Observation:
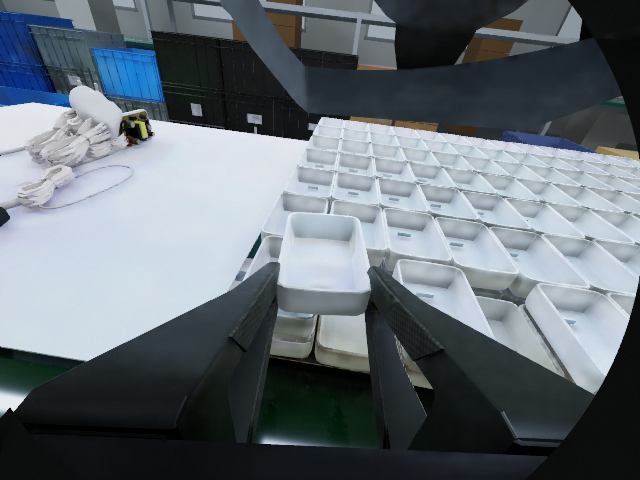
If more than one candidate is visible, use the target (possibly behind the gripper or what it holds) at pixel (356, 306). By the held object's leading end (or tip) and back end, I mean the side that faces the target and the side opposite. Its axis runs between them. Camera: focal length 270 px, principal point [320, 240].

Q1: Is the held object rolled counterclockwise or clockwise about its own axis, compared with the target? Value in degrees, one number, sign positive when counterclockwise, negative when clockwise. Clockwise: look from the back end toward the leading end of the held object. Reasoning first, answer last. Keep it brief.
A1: Across its leading end, its midline runs from [287, 270] to [355, 275]
Matched to the target, that would run from [287, 268] to [355, 277]
So it's rolled about 6° counterclockwise
Answer: +6

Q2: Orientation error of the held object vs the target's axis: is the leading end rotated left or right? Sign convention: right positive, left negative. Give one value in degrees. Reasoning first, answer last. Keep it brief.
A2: Leading end at [321, 273]
10 mm back along its center line: [323, 257]
If it were straight, that would be at [323, 257]
The difference has a component of 0.5 px left
At about 2.07 px/mm, that's 0.5 / 2.07 = 0.2 mm
Its back end leans asin(0.2 / 10) = 1° that way, so its leading end points right
Answer: +1
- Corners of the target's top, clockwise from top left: [326, 265], [386, 275], [398, 362], [313, 348]
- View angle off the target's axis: 43°
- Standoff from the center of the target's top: 22.5 mm
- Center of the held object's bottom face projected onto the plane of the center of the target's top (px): [317, 303]
